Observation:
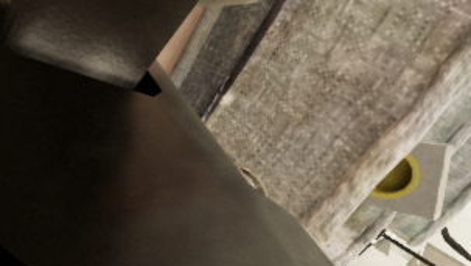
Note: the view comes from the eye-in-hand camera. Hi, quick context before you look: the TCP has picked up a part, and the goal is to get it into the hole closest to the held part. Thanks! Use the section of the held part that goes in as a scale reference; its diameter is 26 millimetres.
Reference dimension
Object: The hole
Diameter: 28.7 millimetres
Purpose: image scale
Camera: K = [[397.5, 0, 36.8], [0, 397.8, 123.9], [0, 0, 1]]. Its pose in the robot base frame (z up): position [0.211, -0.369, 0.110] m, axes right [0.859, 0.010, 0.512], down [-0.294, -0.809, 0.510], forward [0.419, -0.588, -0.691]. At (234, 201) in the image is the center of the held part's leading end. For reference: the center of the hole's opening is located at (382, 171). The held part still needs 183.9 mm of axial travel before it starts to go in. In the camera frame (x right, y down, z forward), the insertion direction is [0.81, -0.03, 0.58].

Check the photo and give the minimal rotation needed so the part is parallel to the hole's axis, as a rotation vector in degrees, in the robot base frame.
[2, 6, 9]
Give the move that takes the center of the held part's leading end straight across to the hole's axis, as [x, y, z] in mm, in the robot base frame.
[-2.2, -6.6, 2.2]
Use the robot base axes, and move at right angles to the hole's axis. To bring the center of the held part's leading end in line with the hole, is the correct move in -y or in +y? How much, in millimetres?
-y, 7 mm
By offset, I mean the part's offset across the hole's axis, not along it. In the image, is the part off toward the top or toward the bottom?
Top
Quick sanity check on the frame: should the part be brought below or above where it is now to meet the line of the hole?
Below
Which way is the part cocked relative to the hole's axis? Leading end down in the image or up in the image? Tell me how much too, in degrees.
Unclear from this view: probably between 3.0 degrees down and 31.0 degrees down. I'd look again from closer, or from another side.
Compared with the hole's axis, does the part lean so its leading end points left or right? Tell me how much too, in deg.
Hard to tell from this view: somewhere between 18.0 degrees left and 10.0 degrees right. I'd look again from closer, or from another side.
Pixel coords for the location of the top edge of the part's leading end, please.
(239, 166)
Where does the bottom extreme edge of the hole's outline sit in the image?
(381, 193)
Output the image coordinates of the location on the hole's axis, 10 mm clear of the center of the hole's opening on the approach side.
(377, 172)
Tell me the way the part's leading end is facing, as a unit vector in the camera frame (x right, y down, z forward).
[0.81, 0.16, 0.56]
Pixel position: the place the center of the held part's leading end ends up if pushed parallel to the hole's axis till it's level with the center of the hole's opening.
(385, 160)
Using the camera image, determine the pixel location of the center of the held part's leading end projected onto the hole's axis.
(230, 219)
